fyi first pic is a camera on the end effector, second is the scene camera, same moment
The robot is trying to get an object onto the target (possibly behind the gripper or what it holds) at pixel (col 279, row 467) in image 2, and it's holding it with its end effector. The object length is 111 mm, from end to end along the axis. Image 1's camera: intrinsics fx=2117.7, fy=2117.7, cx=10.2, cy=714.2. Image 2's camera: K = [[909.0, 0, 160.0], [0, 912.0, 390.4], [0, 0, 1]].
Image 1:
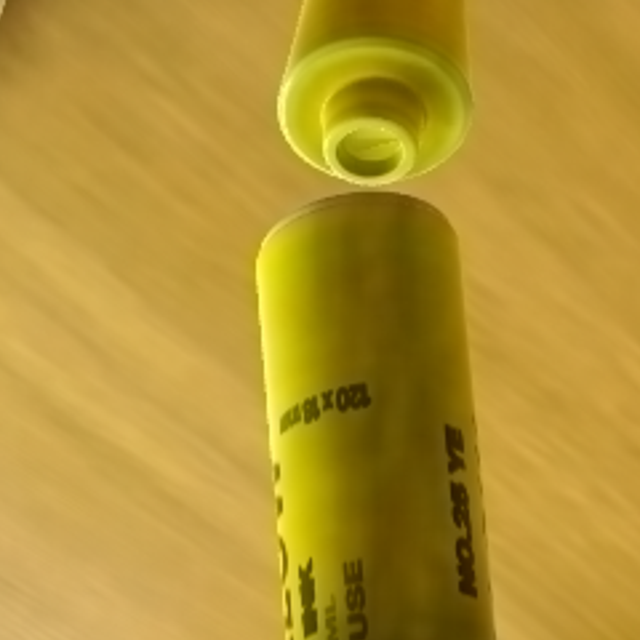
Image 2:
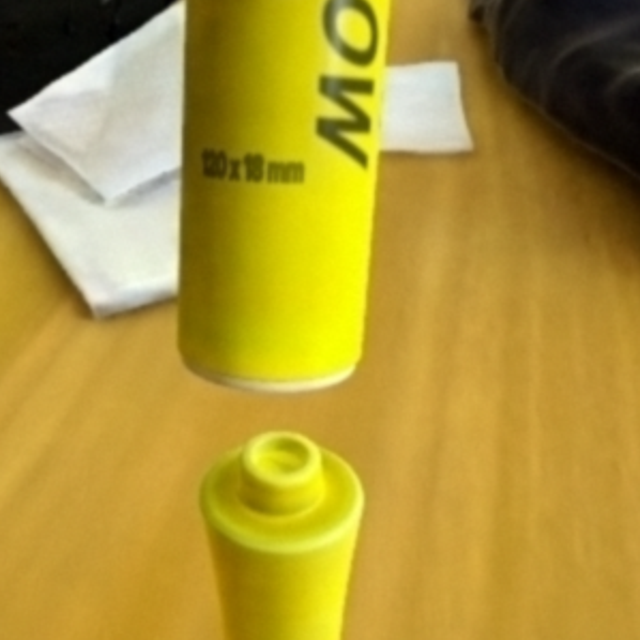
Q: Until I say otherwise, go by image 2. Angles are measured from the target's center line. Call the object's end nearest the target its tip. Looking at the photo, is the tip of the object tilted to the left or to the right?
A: To the left.
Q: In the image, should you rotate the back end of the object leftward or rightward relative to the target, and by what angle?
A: Leftward, 3.7°
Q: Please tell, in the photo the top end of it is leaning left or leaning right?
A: right
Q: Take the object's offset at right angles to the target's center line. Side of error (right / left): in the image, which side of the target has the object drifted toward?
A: Left
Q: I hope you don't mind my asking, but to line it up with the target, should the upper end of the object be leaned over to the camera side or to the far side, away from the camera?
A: Camera side
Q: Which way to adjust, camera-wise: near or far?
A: Far.
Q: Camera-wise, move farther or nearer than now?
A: Farther
